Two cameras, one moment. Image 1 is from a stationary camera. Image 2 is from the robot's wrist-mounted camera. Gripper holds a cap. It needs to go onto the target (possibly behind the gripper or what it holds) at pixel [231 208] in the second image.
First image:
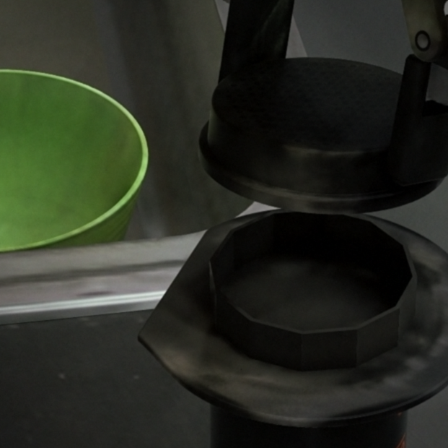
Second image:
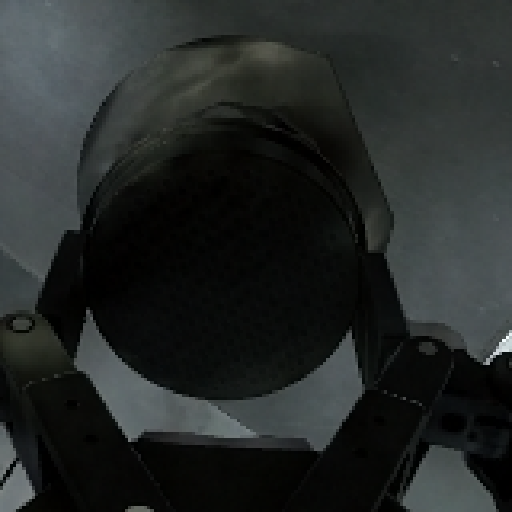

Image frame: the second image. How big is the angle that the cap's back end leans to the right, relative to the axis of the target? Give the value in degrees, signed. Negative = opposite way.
4.5
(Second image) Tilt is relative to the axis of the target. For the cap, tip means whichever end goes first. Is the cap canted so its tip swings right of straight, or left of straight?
Left
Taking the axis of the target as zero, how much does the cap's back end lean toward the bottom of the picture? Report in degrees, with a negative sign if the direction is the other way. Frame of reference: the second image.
7.6
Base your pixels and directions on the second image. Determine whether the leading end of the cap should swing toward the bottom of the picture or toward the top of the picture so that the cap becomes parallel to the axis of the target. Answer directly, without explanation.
down
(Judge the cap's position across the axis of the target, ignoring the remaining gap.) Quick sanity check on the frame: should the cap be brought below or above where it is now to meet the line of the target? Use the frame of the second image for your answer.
Above
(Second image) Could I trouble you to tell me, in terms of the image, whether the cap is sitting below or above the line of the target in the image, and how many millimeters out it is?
Below, 3.8 mm
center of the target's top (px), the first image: (313, 268)
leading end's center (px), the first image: (323, 158)
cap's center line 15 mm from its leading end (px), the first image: (326, 112)
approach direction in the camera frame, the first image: [-0.03, 0.82, 0.58]
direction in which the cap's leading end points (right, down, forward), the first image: [-0.06, 0.89, 0.45]
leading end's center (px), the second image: (222, 255)
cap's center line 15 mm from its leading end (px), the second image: (222, 280)
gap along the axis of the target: 38.7 mm
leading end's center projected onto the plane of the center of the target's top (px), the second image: (233, 220)
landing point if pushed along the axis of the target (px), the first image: (320, 261)
